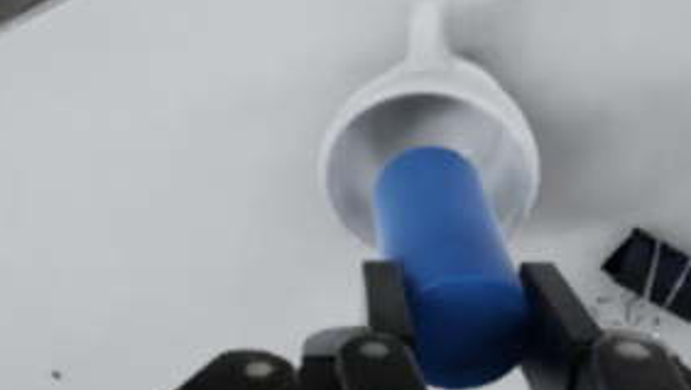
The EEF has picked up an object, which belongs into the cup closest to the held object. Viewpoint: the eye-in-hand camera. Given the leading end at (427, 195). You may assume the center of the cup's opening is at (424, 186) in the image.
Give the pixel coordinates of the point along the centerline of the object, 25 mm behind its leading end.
(439, 244)
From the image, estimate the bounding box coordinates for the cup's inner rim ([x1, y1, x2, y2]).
[328, 95, 525, 265]
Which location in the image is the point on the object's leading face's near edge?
(435, 145)
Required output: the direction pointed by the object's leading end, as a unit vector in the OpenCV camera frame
[-0.01, -0.52, 0.85]
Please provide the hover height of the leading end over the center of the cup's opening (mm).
15.0
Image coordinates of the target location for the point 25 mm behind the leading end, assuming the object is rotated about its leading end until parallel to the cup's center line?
(418, 248)
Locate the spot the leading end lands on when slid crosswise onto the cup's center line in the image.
(420, 213)
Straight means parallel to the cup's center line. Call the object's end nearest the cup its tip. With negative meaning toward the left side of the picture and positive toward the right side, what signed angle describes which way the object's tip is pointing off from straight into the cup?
-11°
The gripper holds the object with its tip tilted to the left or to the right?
The tip is tilted to the left.
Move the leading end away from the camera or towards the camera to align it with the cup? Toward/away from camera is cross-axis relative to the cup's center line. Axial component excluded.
away
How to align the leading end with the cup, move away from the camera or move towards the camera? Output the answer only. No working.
away
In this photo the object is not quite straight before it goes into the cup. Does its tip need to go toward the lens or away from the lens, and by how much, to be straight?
Toward the lens, 4°
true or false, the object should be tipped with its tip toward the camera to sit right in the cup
true
